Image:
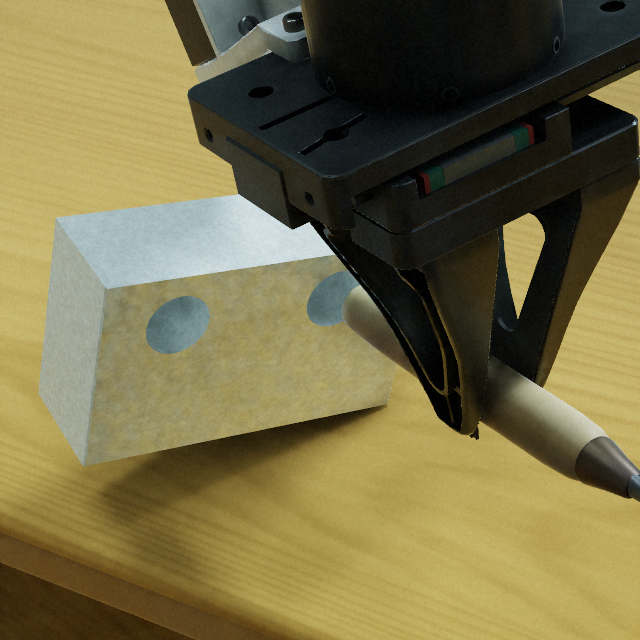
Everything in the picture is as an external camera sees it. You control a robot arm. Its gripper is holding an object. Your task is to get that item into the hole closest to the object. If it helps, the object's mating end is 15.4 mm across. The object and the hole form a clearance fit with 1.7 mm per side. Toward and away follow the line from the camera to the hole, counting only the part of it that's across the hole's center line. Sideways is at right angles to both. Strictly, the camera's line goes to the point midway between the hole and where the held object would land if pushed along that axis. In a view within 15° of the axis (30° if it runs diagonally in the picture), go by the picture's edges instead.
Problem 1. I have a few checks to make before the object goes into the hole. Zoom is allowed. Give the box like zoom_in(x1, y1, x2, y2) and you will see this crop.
zoom_in(270, 220, 440, 390)
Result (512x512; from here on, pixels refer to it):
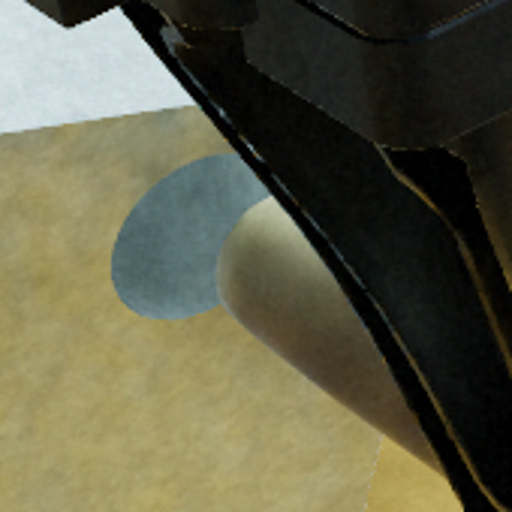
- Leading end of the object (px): (264, 252)
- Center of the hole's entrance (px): (199, 237)
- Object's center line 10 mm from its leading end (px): (324, 292)
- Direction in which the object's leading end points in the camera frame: [-0.54, -0.38, 0.75]
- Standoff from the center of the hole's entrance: 5 mm
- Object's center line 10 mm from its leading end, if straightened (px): (317, 312)
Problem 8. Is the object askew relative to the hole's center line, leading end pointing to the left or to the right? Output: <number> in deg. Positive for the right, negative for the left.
-10
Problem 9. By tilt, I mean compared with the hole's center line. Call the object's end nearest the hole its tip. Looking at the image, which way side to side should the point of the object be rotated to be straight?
Right
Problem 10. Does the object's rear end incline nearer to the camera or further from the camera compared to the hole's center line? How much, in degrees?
Nearer, 7°
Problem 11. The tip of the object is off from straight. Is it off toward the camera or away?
away
